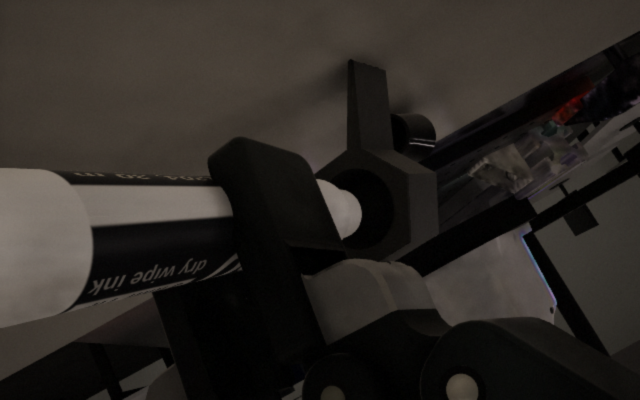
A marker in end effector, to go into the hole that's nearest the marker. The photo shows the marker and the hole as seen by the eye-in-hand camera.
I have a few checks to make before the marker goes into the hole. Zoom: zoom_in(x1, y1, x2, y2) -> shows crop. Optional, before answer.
zoom_in(40, 30, 410, 400)
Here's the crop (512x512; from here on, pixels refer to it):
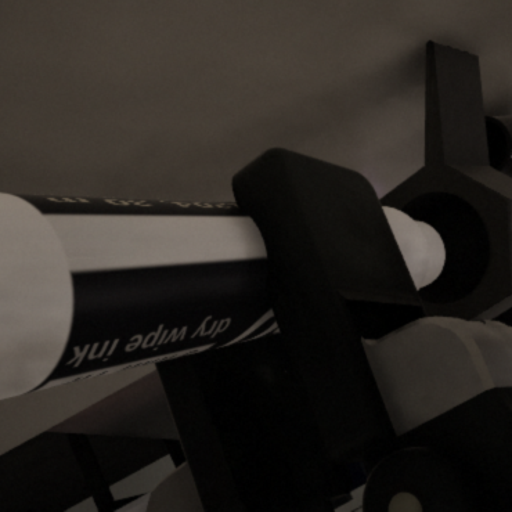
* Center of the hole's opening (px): [437, 247]
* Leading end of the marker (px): [414, 254]
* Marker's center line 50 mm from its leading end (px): [248, 270]
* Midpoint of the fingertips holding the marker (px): [248, 219]
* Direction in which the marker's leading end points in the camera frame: [0.45, -0.02, 0.89]
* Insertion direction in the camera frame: [0.50, -0.05, 0.87]
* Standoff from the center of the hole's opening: 15 mm
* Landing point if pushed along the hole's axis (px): [450, 249]
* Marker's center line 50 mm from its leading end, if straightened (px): [231, 280]
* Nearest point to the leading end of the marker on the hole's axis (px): [400, 252]
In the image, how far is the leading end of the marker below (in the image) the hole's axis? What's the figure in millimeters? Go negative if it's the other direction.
1
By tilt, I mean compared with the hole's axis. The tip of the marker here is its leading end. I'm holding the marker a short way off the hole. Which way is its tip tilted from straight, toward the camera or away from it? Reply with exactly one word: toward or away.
away
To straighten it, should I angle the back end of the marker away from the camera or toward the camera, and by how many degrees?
Away from the camera, 3 degrees
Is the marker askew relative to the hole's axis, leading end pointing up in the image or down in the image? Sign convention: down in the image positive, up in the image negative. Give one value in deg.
1
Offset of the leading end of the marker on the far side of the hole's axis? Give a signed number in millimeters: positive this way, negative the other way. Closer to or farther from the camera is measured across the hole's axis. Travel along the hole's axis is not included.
-3
